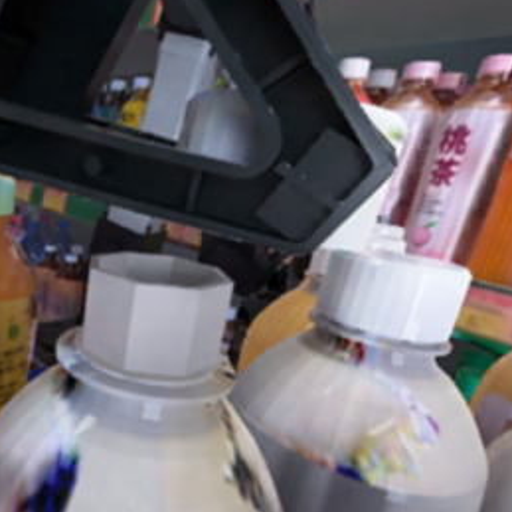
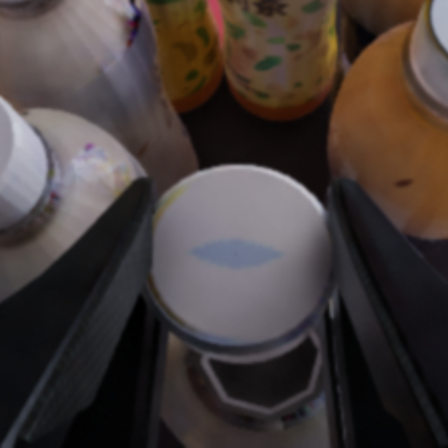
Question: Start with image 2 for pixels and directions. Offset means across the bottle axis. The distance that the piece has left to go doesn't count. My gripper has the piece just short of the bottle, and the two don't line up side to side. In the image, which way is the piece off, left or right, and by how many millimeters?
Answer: Left, 3.7 mm
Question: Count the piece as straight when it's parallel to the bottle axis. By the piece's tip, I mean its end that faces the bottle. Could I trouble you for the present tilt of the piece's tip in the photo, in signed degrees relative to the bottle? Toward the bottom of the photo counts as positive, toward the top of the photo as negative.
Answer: +3°
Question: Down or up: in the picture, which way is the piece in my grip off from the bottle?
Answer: up
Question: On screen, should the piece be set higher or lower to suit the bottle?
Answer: lower
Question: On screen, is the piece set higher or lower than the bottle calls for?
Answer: higher
